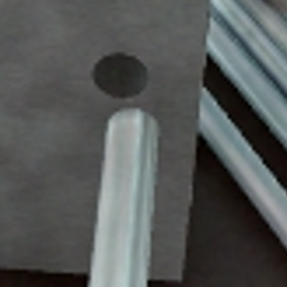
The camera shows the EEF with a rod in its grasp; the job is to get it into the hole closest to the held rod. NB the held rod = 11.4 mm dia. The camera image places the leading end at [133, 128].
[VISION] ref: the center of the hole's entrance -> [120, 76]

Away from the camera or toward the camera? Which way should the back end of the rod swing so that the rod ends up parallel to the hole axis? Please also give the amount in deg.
Away, 1°
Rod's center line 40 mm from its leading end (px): [121, 255]
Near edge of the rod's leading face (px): [135, 108]
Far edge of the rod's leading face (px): [130, 147]
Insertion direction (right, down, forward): [-0.01, -0.73, 0.68]
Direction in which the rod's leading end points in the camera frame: [-0.02, -0.72, 0.69]
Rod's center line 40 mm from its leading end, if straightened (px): [119, 257]
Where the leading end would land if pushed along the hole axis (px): [138, 79]
